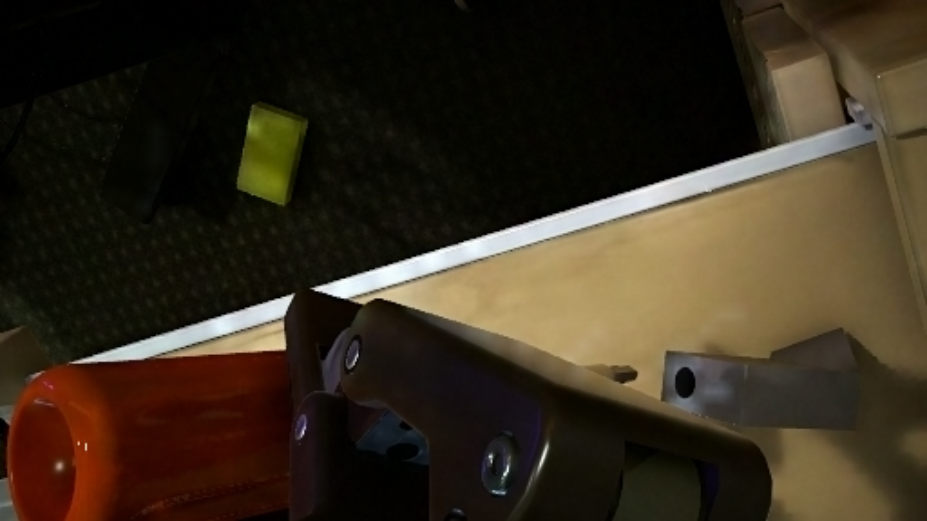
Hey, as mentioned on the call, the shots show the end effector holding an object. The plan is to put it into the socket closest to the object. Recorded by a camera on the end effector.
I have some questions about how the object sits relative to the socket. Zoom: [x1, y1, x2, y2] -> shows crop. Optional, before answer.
[550, 300, 740, 490]
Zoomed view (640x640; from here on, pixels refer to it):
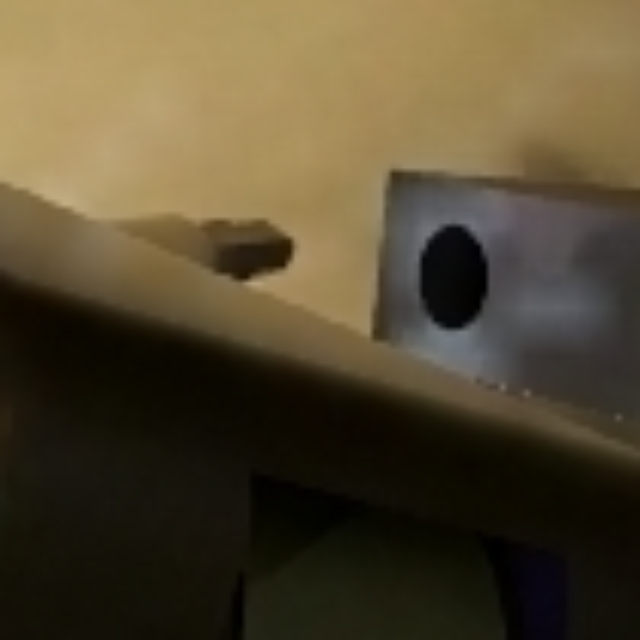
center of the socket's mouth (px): (452,277)
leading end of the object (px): (286,245)
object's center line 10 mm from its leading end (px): (236,253)
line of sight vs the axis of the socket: 50°
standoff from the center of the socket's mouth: 11.4 mm
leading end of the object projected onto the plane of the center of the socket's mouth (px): (382,252)
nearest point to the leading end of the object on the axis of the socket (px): (354,271)

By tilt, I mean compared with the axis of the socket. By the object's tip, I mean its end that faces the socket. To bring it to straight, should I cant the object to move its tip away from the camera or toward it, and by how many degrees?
Tip toward the camera, 26°

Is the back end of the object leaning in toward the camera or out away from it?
toward

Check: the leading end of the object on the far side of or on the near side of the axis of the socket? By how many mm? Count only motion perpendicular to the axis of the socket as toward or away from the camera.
10.4 mm to the far side

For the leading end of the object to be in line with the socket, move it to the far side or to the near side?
near side

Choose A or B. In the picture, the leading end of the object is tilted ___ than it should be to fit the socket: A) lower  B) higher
B
